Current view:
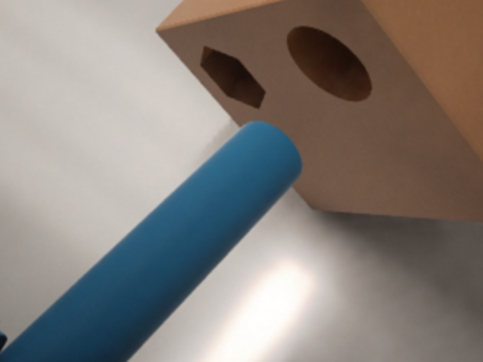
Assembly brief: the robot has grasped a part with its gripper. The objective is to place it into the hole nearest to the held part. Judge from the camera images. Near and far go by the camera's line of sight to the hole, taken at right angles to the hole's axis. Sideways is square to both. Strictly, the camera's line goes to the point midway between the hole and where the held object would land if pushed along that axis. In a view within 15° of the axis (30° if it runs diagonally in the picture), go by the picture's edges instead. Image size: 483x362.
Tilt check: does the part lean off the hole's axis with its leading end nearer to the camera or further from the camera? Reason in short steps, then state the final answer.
If it were straight, the part would be seen about 68° from end-on
It's seen about 53° from end-on
Its rear end leans 68 - 53 = 15° nearer to the camera, so its leading end points further from the camera
So: further
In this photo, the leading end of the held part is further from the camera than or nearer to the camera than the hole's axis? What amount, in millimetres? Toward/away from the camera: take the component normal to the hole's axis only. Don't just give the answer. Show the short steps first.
Leading end at x=271, y=151, hole at x=328, y=64
Gap along the axis ≈ 16.8 mm
Pushed straight in, it lands at x=330, y=79
Its miss has a component of 10.5 px further from the camera
Scale that way ≈ 2.84 px/mm
Offset = 10.5 / 2.84 = 3.7 mm
So: further, 3.7 mm
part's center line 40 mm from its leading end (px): x=99, y=323
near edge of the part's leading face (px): x=287, y=134
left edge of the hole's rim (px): x=288, y=32
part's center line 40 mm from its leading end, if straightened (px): x=105, y=355
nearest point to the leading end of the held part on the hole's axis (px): x=268, y=137
